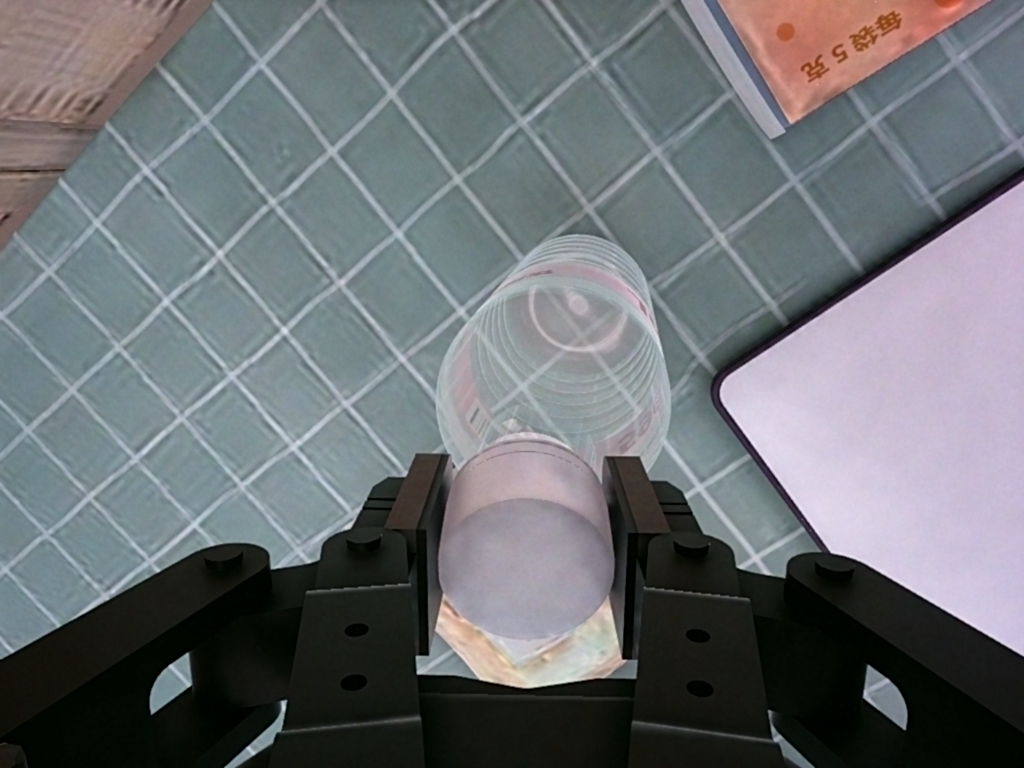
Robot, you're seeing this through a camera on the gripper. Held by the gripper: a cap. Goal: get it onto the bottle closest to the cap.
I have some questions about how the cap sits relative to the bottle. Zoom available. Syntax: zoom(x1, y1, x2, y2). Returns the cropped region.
zoom(390, 380, 660, 650)
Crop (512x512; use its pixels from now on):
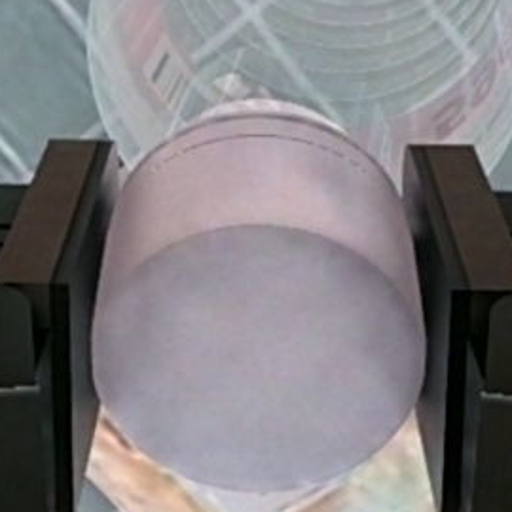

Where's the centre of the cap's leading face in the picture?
(259, 240)

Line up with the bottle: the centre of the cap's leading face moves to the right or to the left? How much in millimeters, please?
left, 0.3 mm

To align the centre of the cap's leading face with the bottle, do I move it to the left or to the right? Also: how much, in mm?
left, 0.3 mm

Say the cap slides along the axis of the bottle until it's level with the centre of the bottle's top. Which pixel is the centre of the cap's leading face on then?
(266, 213)

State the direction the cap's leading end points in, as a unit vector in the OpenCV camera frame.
[0.02, -0.41, 0.91]

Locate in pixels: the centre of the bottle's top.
(262, 213)

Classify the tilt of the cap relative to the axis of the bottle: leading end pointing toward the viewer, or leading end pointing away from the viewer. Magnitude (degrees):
toward, 6.4°

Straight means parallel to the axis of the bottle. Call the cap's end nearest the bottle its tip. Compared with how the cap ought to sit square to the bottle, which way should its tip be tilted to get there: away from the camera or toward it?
Away from the camera

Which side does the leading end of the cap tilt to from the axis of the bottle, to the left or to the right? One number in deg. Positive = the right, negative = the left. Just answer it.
-7.5

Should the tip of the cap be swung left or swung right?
It should be swung right.
